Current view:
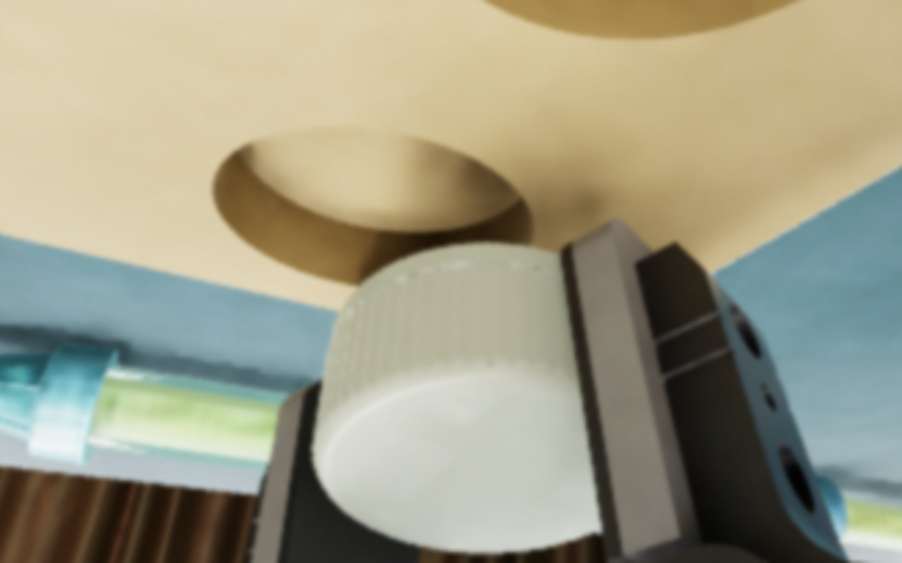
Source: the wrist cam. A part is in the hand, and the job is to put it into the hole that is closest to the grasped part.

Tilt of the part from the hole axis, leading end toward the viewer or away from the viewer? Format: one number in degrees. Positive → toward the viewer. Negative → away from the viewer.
-19
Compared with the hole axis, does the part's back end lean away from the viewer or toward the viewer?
toward
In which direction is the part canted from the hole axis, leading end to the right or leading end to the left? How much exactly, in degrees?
1° left
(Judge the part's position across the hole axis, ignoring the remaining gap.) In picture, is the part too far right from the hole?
Yes
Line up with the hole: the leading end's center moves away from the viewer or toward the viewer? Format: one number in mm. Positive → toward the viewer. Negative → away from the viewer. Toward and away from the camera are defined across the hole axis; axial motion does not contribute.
3
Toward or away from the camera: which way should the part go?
Toward the camera
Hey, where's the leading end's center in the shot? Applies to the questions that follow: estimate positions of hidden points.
(486, 354)
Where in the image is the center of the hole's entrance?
(376, 224)
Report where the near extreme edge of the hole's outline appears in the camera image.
(372, 128)
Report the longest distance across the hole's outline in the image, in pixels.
324
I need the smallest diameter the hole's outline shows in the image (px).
158
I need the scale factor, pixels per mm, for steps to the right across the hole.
7.3
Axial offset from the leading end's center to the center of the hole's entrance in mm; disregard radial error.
16 mm
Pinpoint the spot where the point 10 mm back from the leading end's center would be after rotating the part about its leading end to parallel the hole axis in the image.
(481, 428)
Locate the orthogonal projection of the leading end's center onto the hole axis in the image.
(359, 332)
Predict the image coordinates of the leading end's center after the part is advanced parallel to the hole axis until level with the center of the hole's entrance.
(493, 248)
